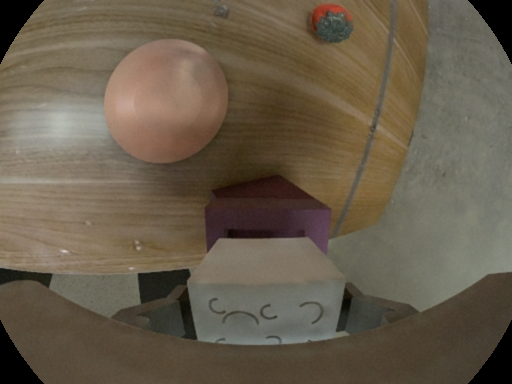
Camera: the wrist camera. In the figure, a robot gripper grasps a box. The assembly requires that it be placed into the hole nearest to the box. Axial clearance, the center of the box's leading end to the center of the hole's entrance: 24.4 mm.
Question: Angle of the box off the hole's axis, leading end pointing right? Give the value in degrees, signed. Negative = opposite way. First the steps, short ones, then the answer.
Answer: Leading end at [263, 279]
50 mm back along its center line: [266, 335]
If it were straight, that would be at [266, 343]
The difference has a component of 0.0 px left
At about 2.61 px/mm, that's 0.0 / 2.61 = 0.0 mm
Its back end leans asin(0.0 / 50) = 0° that way
Answer: 0

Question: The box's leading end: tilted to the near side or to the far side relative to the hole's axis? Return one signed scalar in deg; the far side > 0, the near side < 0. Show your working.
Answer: If it were straight, the box would be seen about 33° from end-on
It's seen about 28° from end-on
Its back end leans 33 - 28 = 5° to the near side, so its leading end points to the far side
Answer: 5

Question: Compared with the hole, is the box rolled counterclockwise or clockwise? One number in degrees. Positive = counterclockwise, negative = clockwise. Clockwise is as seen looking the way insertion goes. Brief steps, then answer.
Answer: Across its leading end, its midline runs from [220, 278] to [306, 277]
Matched to the hole, that would run from [220, 277] to [306, 278]
So it's rolled about 1° counterclockwise
Answer: 1

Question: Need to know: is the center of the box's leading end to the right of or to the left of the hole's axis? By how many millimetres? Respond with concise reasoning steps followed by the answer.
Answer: Leading end at [263, 279], hole at [263, 265]
Gap along the axis ≈ 24.4 mm
Pushed straight in, it lands at [263, 260]
Its miss has a component of 0.6 px left
Scale that way ≈ 1.4 px/mm
Offset = 0.6 / 1.4 = 0.4 mm
Answer: Left, 0.4 mm

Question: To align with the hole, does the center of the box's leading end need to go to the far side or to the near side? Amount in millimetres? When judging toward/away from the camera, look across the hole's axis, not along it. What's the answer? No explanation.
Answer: Far side, 4.2 mm
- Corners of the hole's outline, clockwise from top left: [224, 228], [305, 229], [298, 294], [227, 294]
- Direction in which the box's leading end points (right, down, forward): [0.02, -0.04, 1.00]
